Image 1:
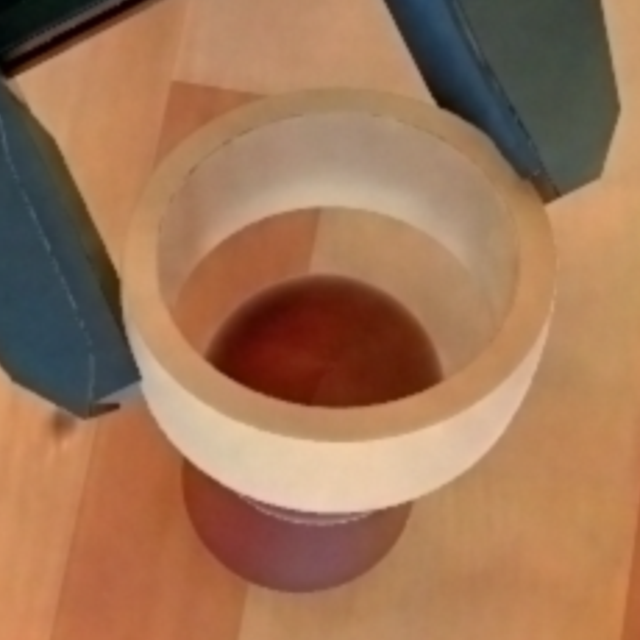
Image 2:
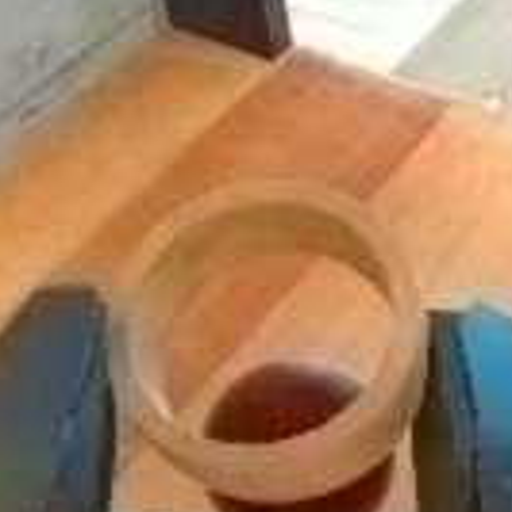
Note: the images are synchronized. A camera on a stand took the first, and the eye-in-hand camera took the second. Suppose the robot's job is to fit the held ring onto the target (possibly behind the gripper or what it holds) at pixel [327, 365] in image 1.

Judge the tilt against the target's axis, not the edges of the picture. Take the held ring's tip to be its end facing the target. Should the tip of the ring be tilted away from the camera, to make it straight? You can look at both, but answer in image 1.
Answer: Yes
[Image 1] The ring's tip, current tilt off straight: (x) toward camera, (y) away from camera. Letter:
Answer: x
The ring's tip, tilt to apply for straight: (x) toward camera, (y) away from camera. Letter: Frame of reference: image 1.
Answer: y
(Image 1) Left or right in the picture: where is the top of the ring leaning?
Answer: Left
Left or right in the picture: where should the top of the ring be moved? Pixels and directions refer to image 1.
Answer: Right
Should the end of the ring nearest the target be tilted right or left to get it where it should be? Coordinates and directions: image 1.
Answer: left
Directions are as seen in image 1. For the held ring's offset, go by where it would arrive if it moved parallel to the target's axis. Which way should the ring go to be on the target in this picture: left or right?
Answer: right
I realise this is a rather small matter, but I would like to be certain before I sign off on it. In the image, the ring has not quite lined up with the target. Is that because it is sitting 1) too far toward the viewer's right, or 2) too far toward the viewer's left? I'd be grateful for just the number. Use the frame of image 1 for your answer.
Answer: 2
